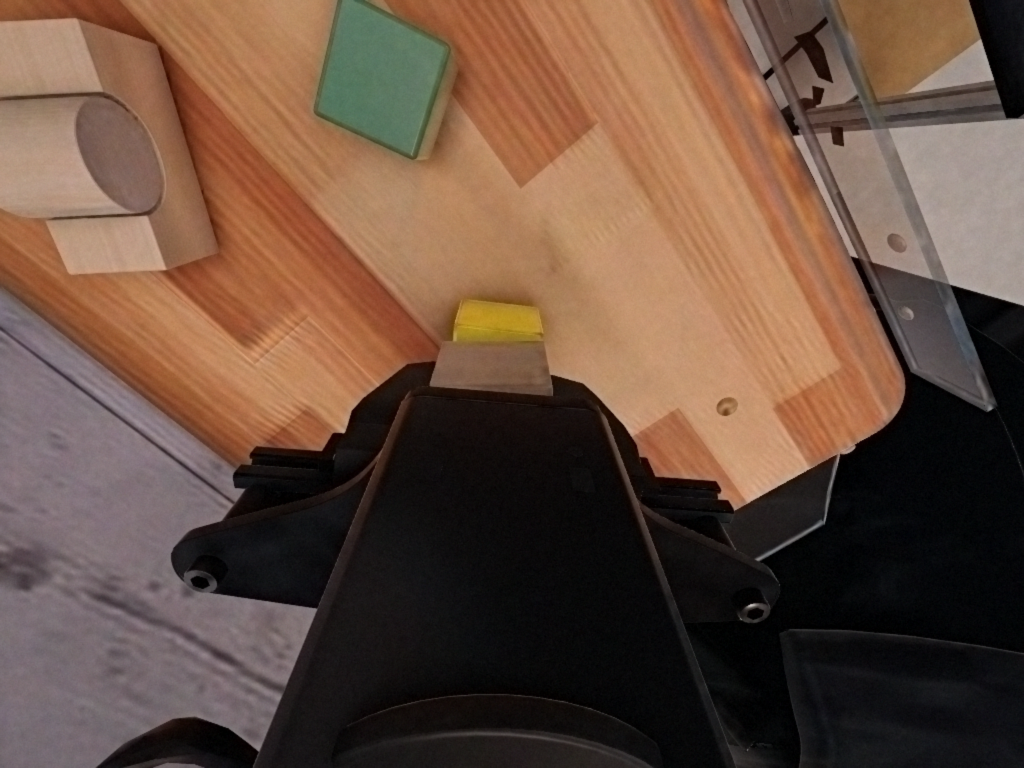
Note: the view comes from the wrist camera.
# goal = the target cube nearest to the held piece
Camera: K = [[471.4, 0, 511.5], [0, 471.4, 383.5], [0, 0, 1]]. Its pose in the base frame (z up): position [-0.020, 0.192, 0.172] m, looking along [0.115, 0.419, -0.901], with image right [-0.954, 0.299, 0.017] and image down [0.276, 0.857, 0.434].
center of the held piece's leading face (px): (494, 383)
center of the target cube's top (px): (494, 369)
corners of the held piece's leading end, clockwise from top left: (442, 340), (544, 339), (541, 423), (448, 424)
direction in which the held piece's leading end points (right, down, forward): [-0.01, -0.46, 0.89]
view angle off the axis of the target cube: 24°
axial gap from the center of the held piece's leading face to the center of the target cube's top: 11.7 mm
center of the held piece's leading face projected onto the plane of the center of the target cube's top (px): (494, 368)

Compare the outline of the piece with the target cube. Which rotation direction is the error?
Counterclockwise

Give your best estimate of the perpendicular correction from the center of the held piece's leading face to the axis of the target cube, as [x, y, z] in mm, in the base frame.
[0.1, 0.3, 0.0]

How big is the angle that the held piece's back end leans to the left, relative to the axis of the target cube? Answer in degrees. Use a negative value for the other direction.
0

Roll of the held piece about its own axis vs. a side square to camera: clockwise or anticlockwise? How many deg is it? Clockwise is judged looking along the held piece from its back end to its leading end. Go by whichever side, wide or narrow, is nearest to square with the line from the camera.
anticlockwise, 3°

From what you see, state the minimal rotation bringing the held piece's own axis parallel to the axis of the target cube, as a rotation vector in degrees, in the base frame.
[1, -1, 0]

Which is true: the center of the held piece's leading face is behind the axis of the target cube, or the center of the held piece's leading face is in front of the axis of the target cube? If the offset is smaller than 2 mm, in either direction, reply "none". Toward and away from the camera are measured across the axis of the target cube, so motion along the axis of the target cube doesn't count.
none
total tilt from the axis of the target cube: 1°
